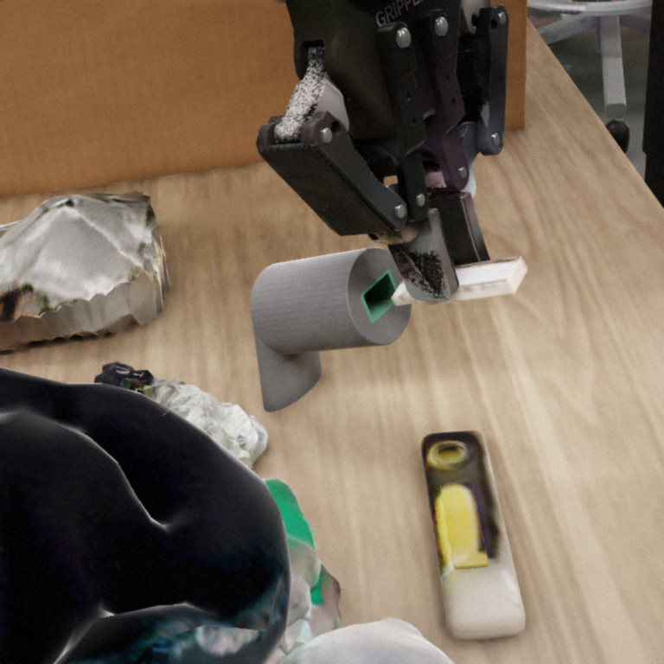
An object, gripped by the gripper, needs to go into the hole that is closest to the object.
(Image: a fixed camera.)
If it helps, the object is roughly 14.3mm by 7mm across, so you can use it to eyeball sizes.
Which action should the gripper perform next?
Roll the object 15° clockwise, as seen from its rear end. Move the object 2.9 mm toward the camera. Then push it straight in.

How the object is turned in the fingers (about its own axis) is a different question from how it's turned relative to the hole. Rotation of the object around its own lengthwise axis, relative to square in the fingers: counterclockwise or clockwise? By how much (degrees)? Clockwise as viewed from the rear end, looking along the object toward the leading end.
counterclockwise, 12°

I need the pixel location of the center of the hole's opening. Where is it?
(380, 295)

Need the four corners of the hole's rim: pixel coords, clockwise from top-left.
(362, 294), (387, 273), (398, 297), (373, 319)

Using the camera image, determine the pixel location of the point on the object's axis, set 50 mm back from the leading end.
(500, 278)

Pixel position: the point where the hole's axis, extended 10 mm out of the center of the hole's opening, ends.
(399, 293)

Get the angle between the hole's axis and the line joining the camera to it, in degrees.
49°

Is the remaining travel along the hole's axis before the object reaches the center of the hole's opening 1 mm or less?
no

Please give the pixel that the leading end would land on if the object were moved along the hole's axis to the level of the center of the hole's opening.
(385, 294)

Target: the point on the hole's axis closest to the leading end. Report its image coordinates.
(394, 294)
